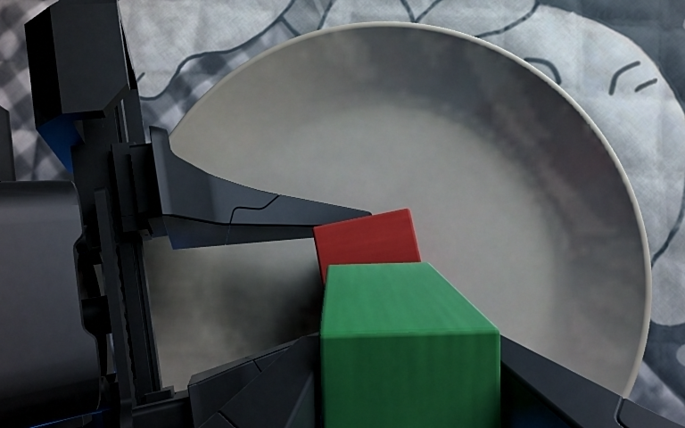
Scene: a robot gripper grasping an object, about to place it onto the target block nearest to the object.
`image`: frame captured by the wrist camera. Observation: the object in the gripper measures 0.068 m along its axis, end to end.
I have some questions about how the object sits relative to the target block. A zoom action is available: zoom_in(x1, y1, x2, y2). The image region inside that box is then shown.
zoom_in(240, 118, 550, 428)
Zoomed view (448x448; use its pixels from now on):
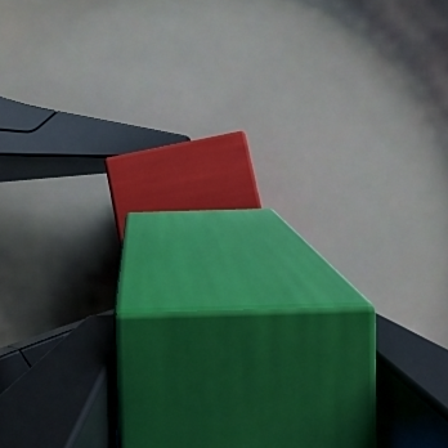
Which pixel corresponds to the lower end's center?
(201, 284)
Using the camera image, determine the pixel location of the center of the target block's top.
(188, 214)
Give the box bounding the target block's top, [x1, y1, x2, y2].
[102, 128, 277, 303]
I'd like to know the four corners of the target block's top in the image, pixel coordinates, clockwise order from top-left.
(102, 157), (245, 128), (277, 274), (129, 303)
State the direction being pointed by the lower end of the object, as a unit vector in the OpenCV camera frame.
[-0.01, -0.07, 1.00]
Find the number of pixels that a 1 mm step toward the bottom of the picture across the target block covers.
4.6
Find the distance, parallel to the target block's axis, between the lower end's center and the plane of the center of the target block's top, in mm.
Hard to tell from nearly end-on: probably 8 to 27 mm. A look from the side would help.
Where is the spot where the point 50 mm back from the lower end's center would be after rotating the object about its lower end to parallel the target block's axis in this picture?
(193, 294)
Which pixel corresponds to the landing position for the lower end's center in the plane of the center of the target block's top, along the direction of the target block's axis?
(203, 281)
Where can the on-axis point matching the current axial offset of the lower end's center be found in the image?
(183, 208)
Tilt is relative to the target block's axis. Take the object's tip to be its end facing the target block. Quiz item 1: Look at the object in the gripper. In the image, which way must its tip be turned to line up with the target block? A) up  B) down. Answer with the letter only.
B
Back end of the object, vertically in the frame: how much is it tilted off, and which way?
12°, down
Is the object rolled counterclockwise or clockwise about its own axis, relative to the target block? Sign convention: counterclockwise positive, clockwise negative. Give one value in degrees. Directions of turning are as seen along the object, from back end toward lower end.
-10
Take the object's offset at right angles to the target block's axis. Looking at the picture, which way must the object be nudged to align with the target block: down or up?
Up
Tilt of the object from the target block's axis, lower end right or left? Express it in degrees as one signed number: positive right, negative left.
-5
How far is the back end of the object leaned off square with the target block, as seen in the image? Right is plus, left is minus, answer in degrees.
5°
